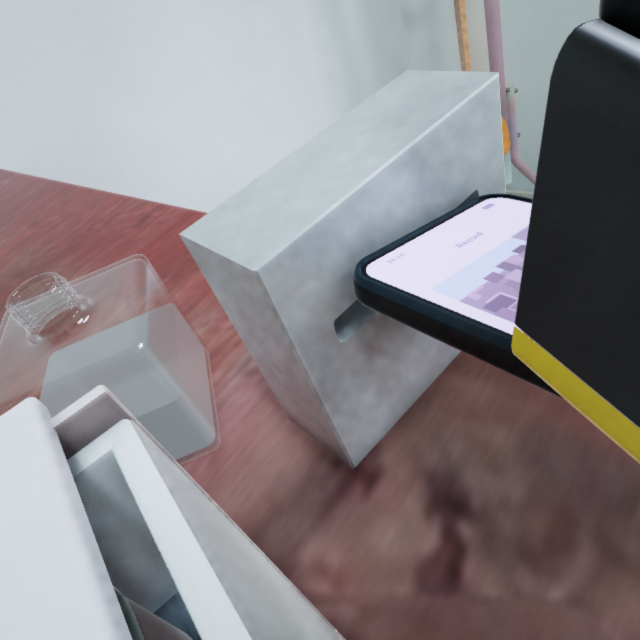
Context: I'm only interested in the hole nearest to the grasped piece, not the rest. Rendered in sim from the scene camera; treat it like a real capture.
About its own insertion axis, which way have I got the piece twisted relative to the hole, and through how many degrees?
Clockwise, through 14 degrees.
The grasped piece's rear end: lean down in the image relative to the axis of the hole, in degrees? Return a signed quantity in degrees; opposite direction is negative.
0
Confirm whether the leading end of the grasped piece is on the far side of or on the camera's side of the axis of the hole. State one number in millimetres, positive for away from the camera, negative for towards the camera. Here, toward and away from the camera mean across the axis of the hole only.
-3.4
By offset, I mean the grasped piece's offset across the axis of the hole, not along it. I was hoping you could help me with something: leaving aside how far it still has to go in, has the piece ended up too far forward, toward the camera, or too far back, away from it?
forward
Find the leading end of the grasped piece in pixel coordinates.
[421, 236]
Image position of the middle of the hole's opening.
[413, 261]
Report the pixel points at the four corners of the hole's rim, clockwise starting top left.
[331, 322], [478, 187], [480, 212], [341, 345]
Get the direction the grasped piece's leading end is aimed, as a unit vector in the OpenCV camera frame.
[-0.66, -0.36, 0.67]
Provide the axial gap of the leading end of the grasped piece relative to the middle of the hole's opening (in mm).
1.9 mm
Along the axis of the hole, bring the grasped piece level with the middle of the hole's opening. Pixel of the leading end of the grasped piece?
[417, 235]
